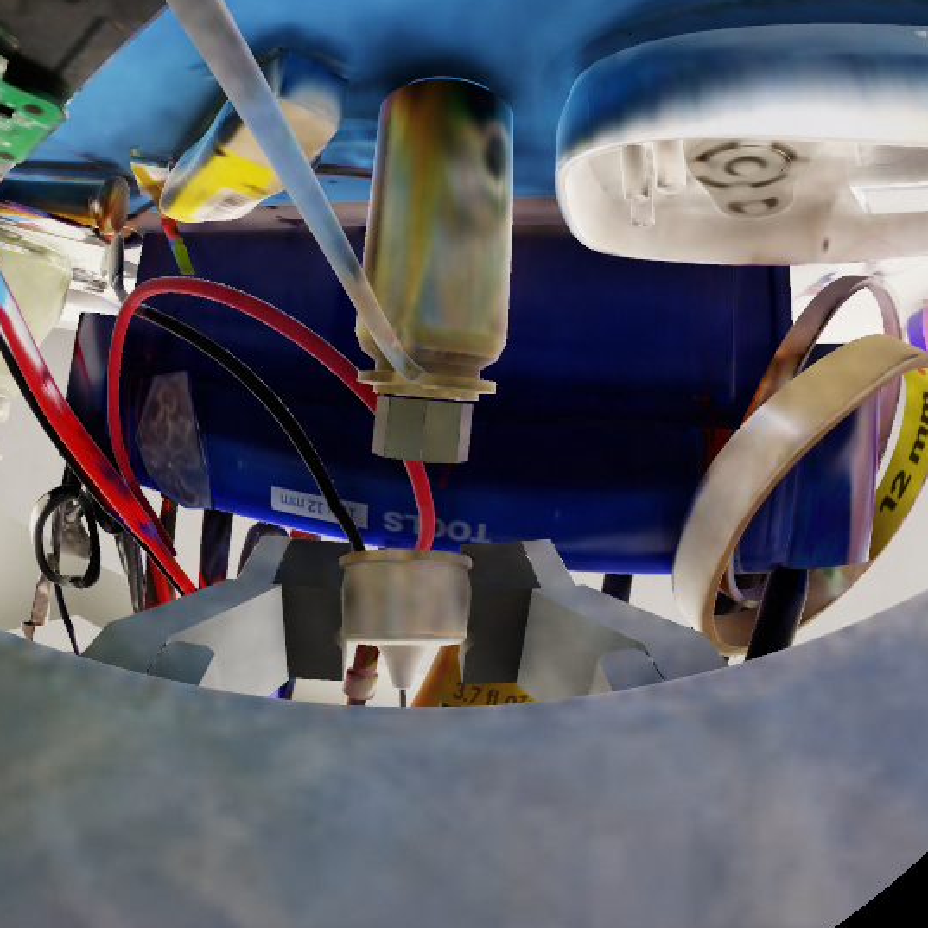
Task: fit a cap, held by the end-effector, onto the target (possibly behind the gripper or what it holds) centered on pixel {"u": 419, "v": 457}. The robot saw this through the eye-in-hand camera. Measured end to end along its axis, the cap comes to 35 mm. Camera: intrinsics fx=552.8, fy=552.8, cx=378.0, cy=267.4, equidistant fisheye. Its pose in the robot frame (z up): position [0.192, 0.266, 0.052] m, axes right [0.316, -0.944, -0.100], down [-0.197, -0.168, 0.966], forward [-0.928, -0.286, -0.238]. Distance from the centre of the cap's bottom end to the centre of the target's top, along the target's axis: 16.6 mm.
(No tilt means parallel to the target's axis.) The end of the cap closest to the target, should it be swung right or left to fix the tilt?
It should be swung right.
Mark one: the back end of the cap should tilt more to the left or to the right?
left
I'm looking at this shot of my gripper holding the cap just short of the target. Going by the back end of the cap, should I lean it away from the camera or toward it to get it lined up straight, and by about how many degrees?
Away from the camera, 28°
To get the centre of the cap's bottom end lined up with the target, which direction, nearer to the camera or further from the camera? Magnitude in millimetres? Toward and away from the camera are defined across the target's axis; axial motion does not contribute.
Hard to tell from this view: somewhere between 9.0 mm nearer and 3.0 mm further. A closer look or another angle would help.
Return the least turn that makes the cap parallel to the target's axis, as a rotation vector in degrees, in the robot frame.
[6, -27, 0]
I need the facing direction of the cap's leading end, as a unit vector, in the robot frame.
[-0.46, -0.10, -0.88]
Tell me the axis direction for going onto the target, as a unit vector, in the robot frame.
[0.00, 0.00, -1.00]
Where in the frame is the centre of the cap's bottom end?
[405, 562]
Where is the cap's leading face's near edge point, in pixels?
[403, 548]
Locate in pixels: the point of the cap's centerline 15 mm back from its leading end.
[403, 660]
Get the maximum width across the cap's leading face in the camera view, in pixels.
133 px
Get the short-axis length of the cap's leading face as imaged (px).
25 px
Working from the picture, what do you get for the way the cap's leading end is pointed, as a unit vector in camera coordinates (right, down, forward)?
[0.04, -0.75, 0.67]
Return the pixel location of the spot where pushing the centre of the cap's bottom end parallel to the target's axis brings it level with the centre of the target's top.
[417, 455]
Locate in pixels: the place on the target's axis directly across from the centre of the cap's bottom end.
[407, 566]
